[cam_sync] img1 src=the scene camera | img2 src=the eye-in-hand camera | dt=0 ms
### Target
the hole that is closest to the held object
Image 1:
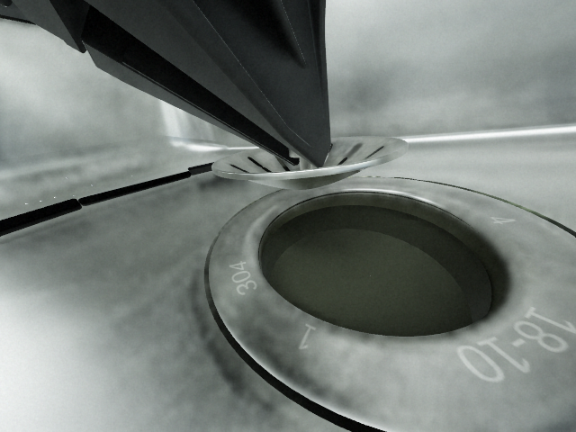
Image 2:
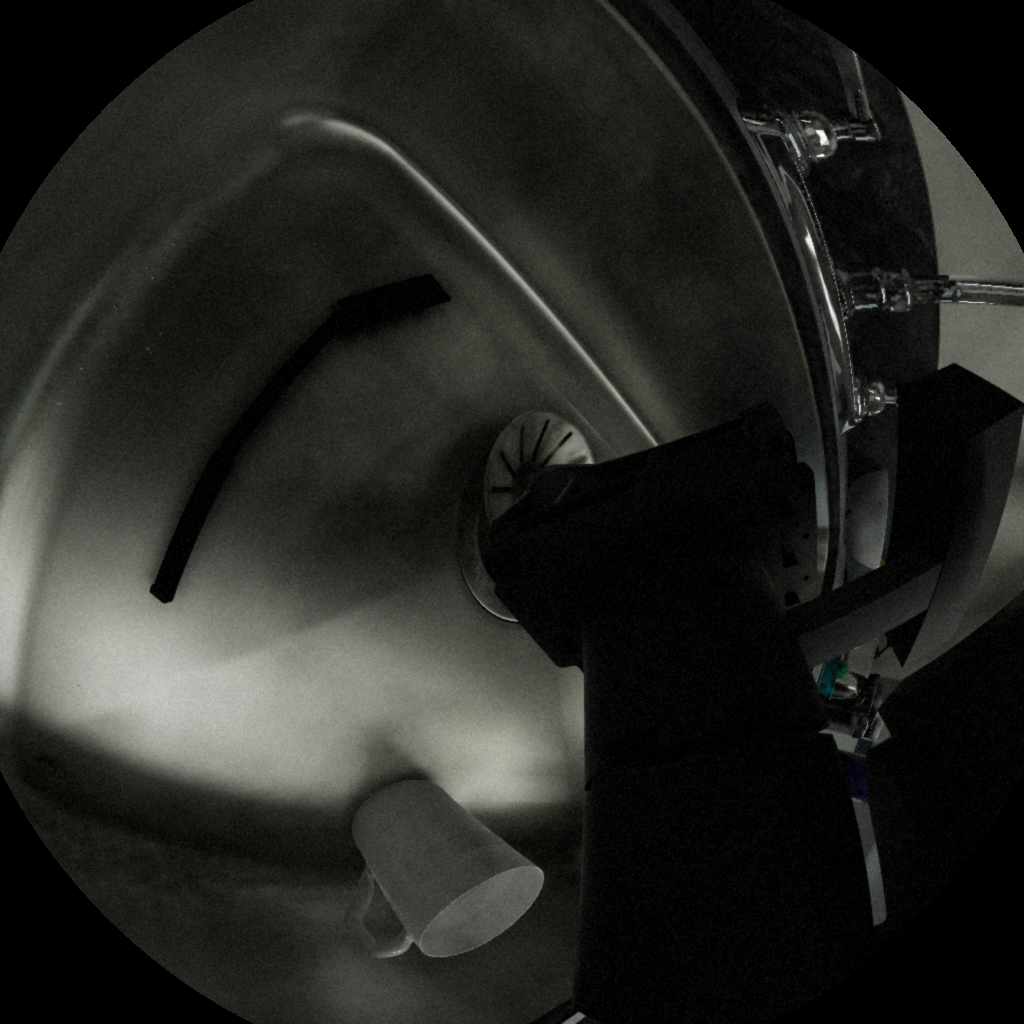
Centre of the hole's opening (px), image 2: (541, 528)
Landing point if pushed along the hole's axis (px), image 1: (307, 199)
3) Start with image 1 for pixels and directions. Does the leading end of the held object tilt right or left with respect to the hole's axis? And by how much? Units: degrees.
Left, 1 degree
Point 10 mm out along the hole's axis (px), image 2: (553, 530)
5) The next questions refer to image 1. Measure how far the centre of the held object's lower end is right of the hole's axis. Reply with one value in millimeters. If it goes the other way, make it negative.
-21
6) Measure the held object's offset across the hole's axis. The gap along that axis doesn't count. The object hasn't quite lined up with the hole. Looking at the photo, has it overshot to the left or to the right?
It has overshot to the left.
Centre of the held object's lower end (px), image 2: (530, 487)
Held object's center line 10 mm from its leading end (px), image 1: (304, 163)
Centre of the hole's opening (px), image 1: (356, 218)
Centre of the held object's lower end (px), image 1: (306, 182)
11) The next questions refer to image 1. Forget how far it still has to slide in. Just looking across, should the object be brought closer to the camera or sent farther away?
closer
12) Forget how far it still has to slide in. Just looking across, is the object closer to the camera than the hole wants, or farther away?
farther away
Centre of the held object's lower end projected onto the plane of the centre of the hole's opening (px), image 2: (519, 487)
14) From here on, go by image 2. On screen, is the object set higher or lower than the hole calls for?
higher
